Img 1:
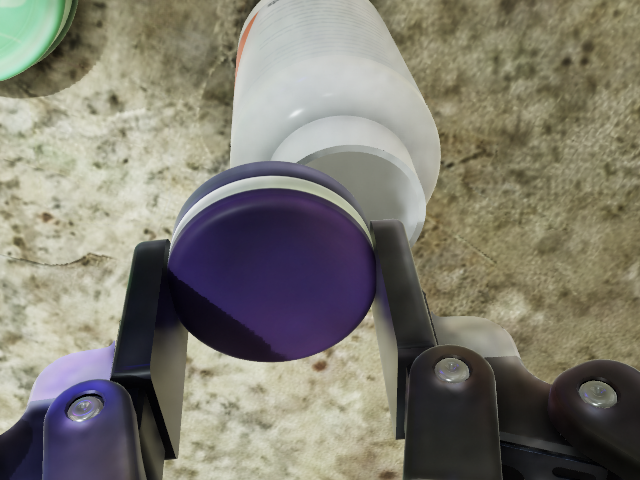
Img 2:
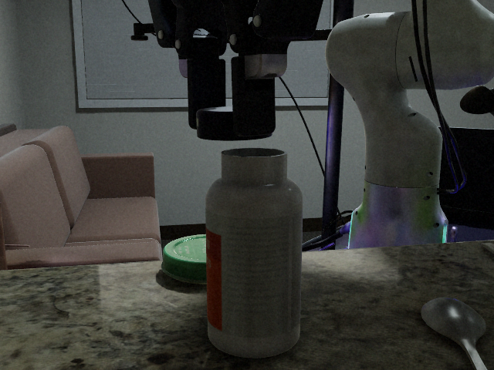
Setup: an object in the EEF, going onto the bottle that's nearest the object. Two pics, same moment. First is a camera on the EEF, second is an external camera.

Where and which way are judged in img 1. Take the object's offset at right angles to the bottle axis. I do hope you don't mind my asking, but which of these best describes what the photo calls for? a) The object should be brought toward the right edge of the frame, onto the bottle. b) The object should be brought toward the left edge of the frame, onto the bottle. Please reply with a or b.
a

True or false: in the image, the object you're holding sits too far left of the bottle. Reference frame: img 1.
True

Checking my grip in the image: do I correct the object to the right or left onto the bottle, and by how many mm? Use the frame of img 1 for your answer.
Right, 16.1 mm
